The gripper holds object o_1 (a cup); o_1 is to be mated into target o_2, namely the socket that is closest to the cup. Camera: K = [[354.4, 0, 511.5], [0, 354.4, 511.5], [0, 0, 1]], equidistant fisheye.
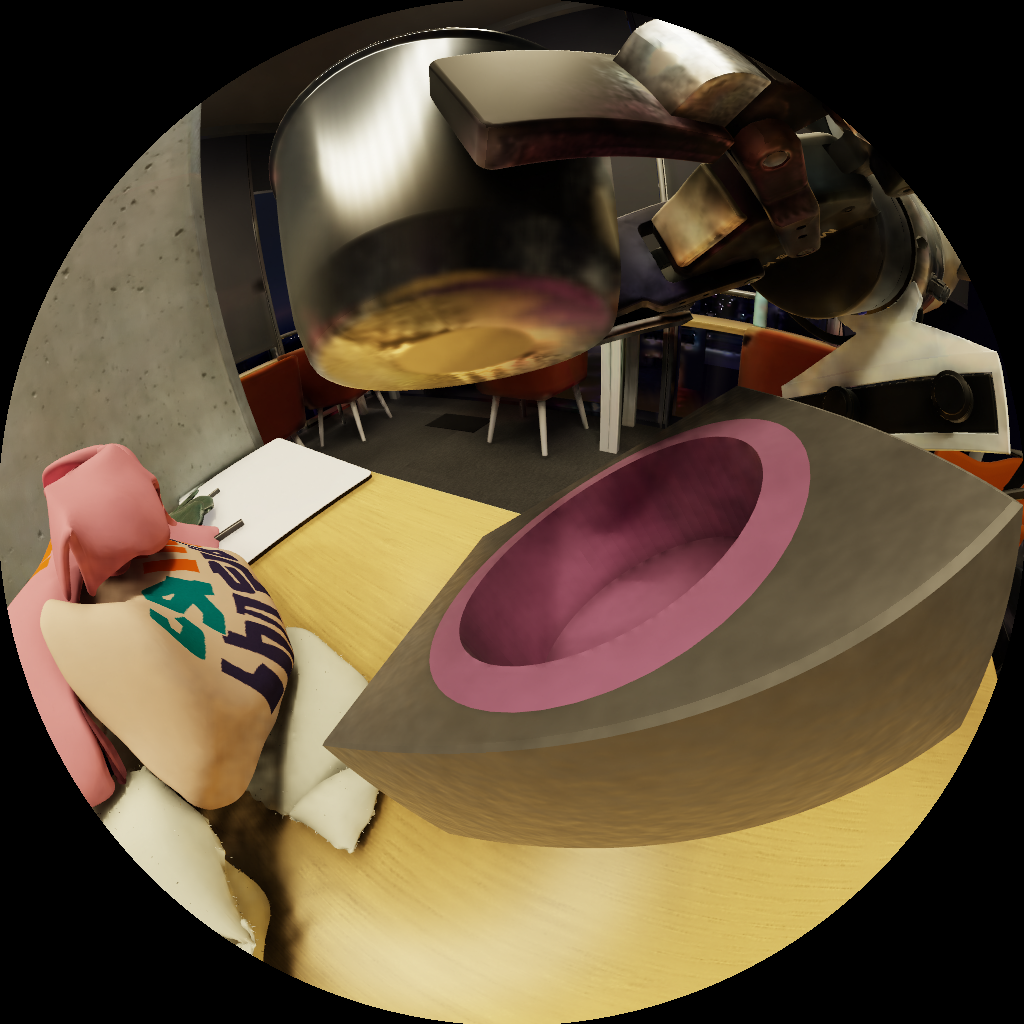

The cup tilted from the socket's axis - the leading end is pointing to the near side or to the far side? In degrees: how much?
Near side, 5°
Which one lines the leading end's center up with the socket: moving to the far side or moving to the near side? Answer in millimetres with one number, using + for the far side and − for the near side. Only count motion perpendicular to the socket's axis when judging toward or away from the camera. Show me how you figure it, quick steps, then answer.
Leading end at (464, 354), socket at (596, 529)
Gap along the axis ≈ 43.7 mm
Pushed straight in, it lands at (595, 538)
Its miss has a component of 6.4 px to the near side
Scale that way ≈ 1.72 px/mm
Offset = 6.4 / 1.72 = 3.7 mm
=> 3.7
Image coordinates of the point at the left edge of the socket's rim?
(461, 615)
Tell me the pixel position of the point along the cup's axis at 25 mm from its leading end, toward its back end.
(451, 247)
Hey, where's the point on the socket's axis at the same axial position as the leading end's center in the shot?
(472, 354)
